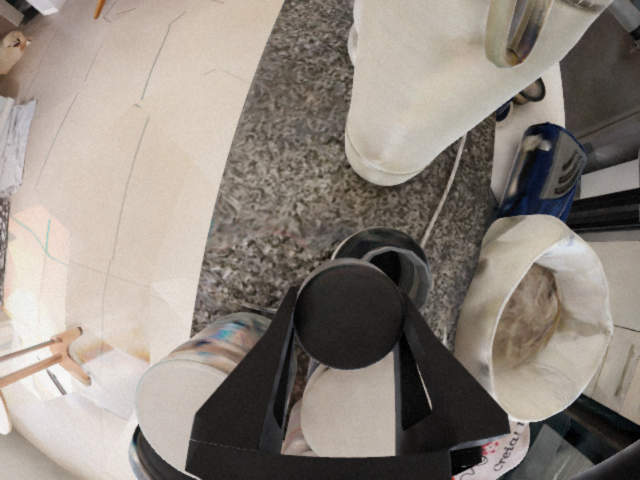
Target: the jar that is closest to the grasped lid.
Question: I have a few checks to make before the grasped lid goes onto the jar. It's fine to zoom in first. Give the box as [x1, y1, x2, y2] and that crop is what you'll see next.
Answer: [190, 160, 460, 430]
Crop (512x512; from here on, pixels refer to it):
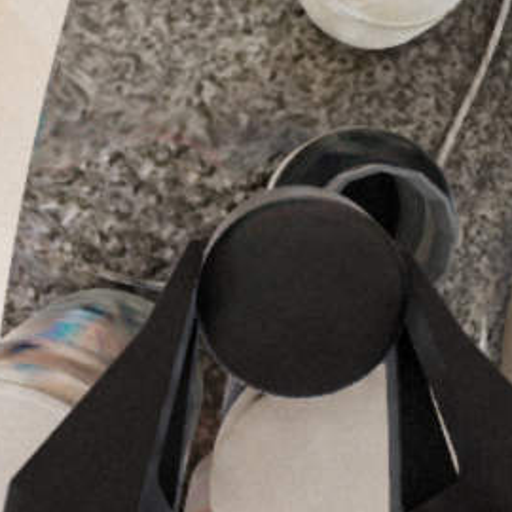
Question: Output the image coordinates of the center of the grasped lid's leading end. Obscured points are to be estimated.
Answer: x=297, y=279
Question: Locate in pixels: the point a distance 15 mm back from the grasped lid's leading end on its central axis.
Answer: x=302, y=298
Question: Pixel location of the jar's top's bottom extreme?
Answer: x=384, y=315
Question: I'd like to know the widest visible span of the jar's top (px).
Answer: 150
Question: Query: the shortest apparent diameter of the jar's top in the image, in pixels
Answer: 142
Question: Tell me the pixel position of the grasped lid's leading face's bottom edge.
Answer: x=294, y=365
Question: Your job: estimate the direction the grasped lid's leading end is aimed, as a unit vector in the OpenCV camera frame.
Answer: [0.00, -0.07, 1.00]
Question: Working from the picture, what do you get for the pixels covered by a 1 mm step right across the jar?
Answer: 3.6
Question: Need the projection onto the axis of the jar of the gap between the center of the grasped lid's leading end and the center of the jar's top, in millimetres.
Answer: 11.9
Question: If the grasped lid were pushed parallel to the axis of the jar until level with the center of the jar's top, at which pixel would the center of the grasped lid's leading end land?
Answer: x=293, y=270
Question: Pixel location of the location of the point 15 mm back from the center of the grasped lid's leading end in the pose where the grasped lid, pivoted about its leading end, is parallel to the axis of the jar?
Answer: x=301, y=292
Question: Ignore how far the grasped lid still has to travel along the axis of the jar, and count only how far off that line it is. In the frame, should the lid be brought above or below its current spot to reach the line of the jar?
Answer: Above
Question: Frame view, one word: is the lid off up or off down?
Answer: down
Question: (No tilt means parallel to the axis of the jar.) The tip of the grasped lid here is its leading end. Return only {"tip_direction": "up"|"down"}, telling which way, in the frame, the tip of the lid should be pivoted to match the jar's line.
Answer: {"tip_direction": "down"}
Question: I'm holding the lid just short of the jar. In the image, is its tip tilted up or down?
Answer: Up
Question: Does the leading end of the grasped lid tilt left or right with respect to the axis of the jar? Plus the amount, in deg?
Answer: 1° left
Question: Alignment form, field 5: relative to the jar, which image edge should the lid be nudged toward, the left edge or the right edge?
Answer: Right edge
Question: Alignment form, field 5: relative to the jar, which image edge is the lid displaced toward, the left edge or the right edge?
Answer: Left edge
